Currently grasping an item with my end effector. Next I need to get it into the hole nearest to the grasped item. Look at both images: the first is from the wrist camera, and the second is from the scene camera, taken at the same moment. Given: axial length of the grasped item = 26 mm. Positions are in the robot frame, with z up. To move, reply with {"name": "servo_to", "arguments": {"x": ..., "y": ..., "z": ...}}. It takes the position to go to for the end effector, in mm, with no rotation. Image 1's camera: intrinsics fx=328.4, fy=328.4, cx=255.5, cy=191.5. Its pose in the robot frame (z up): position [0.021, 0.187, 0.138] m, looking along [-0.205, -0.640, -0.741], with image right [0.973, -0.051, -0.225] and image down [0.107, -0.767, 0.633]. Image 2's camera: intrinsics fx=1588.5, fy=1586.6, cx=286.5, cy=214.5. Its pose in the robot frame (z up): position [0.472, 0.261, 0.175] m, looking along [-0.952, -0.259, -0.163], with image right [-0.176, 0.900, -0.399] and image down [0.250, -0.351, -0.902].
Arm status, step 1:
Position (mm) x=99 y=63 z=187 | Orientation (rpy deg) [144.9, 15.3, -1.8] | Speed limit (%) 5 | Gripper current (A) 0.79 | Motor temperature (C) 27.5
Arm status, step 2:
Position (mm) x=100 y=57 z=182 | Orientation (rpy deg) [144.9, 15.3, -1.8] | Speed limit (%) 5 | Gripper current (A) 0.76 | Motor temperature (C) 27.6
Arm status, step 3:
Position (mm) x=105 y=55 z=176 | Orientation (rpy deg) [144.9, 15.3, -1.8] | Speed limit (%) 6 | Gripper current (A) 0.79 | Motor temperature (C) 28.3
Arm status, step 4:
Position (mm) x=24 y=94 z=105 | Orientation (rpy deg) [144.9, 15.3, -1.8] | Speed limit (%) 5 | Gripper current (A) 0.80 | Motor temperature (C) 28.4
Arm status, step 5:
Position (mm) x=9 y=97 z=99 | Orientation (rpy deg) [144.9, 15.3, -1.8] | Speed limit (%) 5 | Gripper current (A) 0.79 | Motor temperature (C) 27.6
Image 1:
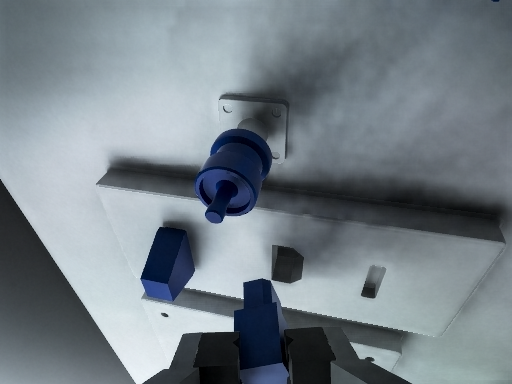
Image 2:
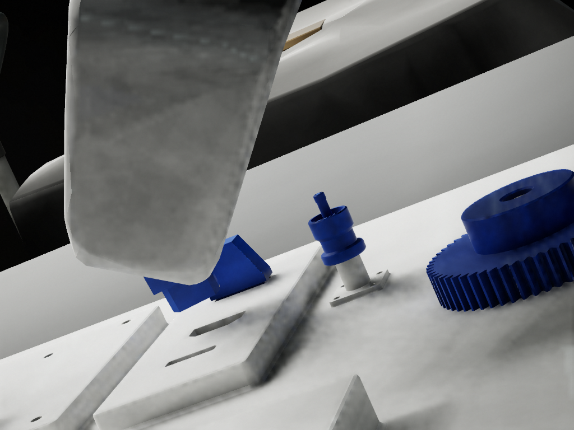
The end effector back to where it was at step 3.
{"name": "servo_to", "arguments": {"x": 105, "y": 55, "z": 176}}
